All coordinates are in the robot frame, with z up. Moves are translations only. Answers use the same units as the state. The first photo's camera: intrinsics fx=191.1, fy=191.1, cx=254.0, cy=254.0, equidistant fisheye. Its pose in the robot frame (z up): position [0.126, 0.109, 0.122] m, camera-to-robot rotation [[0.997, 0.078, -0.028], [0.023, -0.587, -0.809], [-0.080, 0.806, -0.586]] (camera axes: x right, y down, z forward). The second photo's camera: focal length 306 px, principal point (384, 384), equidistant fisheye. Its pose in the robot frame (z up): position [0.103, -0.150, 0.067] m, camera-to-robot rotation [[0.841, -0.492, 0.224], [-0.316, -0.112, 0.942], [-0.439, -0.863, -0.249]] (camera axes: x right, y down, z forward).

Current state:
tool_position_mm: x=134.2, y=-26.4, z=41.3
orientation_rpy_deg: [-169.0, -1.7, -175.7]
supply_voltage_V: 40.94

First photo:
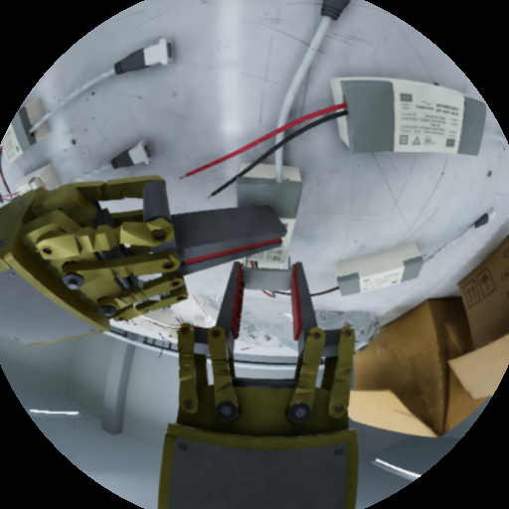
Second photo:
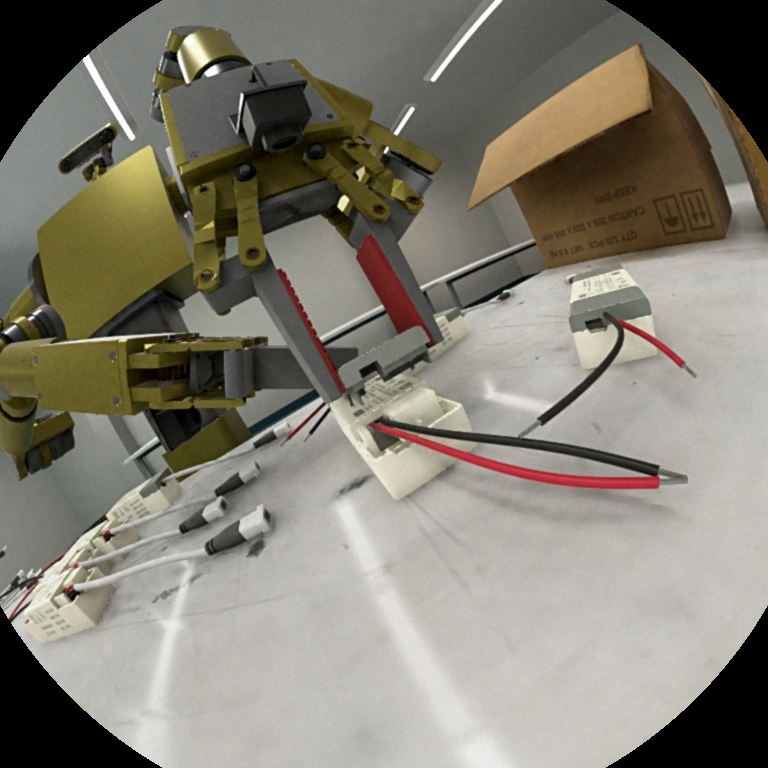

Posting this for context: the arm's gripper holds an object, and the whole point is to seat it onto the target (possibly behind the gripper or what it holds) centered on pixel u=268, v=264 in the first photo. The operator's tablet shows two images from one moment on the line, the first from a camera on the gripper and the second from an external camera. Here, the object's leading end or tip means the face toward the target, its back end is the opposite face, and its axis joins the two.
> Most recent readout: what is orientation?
[-169.0, -1.7, -175.7]
